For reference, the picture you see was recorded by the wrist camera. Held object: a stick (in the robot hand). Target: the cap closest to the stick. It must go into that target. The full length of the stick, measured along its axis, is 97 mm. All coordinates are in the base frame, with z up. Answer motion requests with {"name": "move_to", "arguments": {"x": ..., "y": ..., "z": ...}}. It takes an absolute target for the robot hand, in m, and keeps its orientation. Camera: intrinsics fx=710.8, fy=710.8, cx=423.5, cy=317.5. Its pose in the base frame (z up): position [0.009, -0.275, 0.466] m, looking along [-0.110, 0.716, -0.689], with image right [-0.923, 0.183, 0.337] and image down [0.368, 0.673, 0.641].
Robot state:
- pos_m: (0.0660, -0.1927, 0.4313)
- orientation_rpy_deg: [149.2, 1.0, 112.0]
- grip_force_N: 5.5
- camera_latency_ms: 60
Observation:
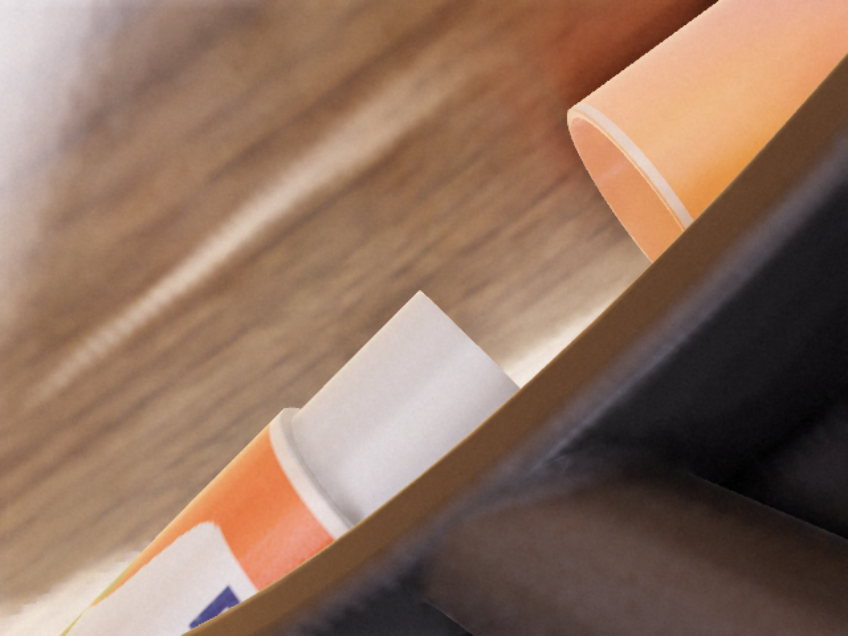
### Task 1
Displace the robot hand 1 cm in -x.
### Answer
{"name": "move_to", "arguments": {"x": 0.0560, "y": -0.1927, "z": 0.4313}}

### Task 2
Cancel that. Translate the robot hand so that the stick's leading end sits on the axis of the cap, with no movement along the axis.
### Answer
{"name": "move_to", "arguments": {"x": 0.0651, "y": -0.1904, "z": 0.4224}}
